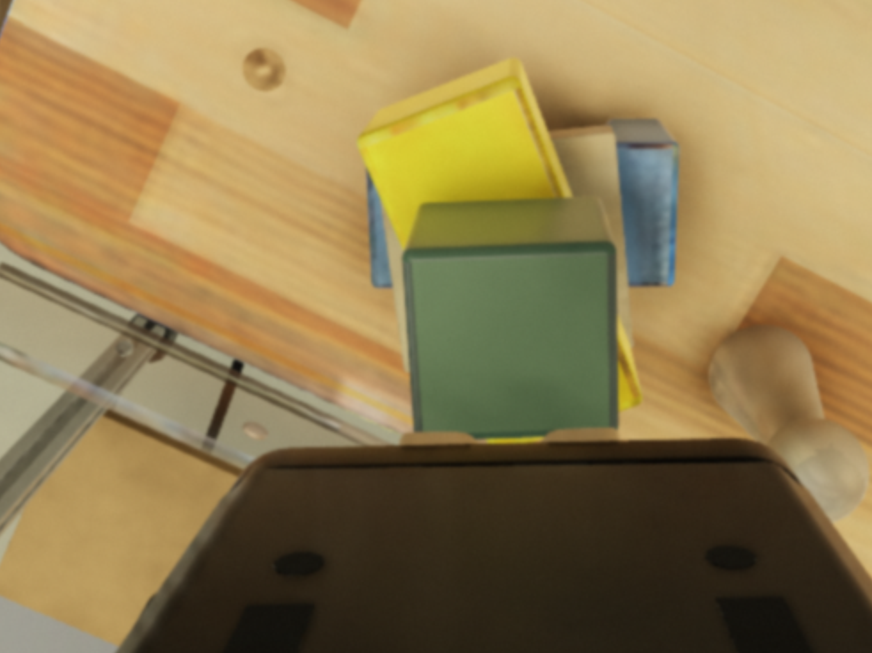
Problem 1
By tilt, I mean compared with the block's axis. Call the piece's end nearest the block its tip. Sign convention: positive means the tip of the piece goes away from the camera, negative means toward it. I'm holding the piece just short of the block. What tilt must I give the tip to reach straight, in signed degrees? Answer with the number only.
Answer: 4
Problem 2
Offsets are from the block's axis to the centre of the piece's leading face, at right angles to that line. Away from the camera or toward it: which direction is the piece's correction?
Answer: Toward the camera.
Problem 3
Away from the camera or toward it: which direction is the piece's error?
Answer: Away from the camera.
